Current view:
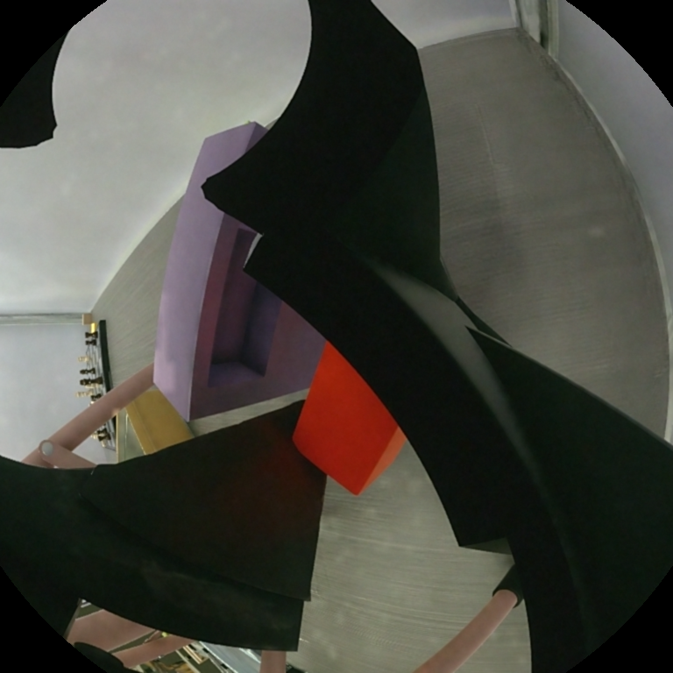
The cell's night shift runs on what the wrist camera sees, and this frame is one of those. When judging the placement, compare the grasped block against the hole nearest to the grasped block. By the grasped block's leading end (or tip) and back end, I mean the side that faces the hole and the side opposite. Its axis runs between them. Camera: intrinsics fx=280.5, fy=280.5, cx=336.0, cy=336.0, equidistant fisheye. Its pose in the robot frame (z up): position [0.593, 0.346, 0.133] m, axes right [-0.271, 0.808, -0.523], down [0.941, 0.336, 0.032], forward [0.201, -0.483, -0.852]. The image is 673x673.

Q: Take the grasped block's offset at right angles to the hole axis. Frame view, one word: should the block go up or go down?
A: up
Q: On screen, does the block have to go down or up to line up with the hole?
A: Up
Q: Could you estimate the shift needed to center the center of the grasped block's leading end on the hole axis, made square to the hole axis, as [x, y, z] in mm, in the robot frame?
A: [-8.5, 0.0, 11.2]
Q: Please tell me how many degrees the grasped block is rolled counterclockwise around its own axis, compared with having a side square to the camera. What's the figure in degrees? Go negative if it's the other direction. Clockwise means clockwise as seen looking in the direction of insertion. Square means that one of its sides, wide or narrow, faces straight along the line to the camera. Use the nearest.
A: 24
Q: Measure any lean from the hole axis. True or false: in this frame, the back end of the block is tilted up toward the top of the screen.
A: False
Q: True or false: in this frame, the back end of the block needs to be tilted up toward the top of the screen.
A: True
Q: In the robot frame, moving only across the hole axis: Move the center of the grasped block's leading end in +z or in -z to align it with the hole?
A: +z
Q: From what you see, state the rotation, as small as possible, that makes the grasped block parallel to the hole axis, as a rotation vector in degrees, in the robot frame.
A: [-2, 0, 5]
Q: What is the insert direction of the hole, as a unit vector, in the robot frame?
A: [0.00, -1.00, 0.00]
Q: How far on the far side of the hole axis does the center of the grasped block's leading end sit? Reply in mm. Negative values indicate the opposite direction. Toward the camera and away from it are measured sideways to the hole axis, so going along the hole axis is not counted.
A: 13.3
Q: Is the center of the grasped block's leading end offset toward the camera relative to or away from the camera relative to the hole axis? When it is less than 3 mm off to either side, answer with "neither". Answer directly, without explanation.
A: Away
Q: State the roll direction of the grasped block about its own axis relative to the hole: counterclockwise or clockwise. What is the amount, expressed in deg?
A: Counterclockwise, 1 degree
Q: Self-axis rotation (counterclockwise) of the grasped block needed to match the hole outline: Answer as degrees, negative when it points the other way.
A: -1
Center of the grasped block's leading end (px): (339, 368)
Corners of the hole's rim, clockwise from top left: (240, 222), (297, 242), (264, 377), (207, 388)
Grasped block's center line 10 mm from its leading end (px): (366, 385)
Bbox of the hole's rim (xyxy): [207, 222, 297, 388]
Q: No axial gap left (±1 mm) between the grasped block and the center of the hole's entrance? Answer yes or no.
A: No
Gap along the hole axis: 29.9 mm
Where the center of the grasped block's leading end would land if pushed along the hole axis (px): (270, 335)
